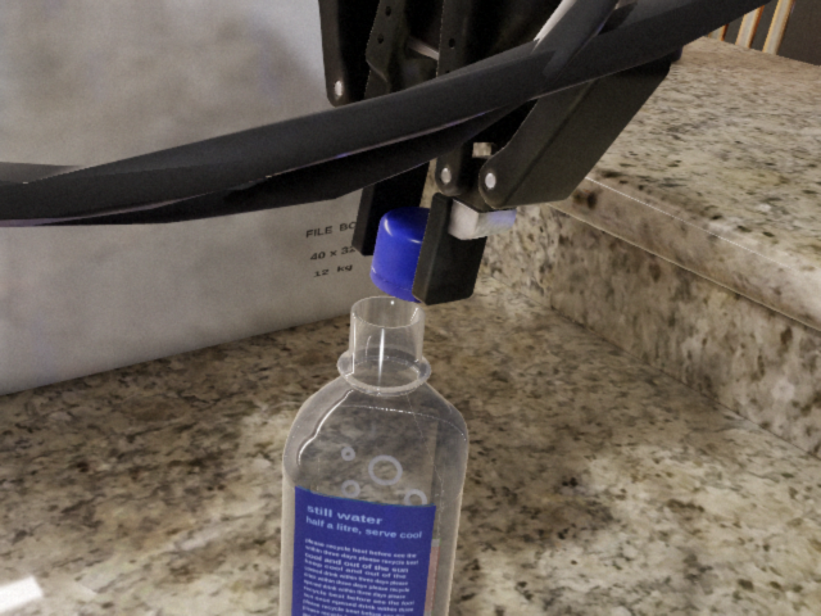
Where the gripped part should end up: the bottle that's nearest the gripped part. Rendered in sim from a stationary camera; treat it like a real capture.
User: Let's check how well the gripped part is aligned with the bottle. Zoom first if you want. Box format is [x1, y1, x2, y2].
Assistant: [310, 160, 530, 380]
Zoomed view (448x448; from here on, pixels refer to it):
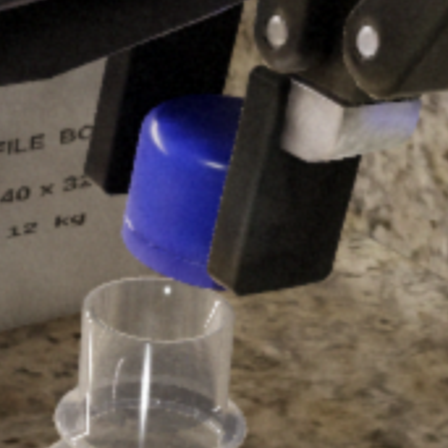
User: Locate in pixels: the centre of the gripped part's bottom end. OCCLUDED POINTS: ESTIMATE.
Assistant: x=212, y=247
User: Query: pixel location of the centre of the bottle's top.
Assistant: x=159, y=310
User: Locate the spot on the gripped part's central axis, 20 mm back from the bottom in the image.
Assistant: x=233, y=138
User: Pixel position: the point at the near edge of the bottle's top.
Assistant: x=155, y=345
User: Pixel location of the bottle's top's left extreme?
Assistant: x=82, y=304
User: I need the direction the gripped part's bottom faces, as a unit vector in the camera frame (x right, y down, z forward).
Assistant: [-0.17, 0.86, 0.47]
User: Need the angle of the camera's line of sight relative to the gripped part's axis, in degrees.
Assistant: 63°
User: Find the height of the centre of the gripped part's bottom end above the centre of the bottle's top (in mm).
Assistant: 9.2 mm
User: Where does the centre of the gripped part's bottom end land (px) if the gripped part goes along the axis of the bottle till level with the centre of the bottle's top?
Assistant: x=208, y=296
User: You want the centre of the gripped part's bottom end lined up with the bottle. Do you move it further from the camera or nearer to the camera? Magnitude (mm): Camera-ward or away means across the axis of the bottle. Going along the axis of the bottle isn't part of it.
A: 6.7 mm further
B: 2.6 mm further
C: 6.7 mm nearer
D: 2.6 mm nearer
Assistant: C
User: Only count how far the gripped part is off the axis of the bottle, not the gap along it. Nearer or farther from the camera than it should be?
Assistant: farther
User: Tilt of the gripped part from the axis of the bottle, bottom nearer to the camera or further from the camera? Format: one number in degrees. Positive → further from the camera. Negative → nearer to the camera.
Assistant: 2
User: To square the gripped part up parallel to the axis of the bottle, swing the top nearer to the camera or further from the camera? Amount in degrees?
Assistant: further, 2°
